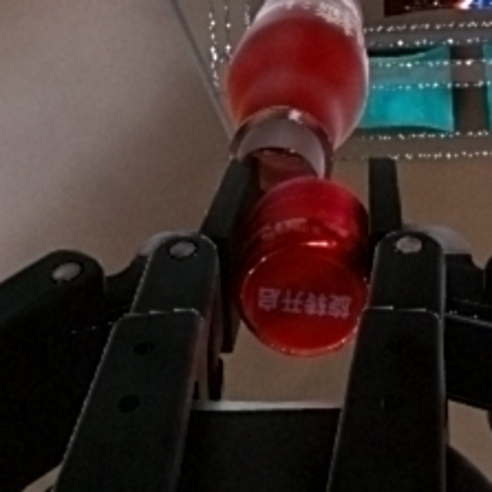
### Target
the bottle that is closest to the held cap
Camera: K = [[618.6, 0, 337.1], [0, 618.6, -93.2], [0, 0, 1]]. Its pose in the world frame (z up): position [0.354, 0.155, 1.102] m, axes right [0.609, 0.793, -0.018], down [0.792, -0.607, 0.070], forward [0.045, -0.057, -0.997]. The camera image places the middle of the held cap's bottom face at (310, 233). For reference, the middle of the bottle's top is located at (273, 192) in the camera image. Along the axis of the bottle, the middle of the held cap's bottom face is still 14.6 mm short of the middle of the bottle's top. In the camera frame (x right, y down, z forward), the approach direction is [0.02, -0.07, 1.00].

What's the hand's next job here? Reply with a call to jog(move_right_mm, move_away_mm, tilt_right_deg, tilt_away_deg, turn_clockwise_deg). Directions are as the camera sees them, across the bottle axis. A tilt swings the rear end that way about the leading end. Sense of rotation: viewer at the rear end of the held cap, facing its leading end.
jog(-10.0, 0.4, -1, -6, 0)

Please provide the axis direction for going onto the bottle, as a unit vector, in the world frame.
[0.00, 0.00, -1.00]

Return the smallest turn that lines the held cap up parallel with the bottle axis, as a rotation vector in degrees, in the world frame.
[-3, -5, 0]

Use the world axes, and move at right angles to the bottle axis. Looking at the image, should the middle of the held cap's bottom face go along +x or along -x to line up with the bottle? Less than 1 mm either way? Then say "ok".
-x

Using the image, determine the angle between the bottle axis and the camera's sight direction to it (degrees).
29

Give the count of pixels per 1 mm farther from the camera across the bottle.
3.9

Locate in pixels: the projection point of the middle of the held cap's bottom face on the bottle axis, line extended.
(265, 227)

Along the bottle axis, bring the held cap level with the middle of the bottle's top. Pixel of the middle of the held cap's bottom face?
(313, 198)

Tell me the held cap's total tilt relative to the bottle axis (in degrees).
6
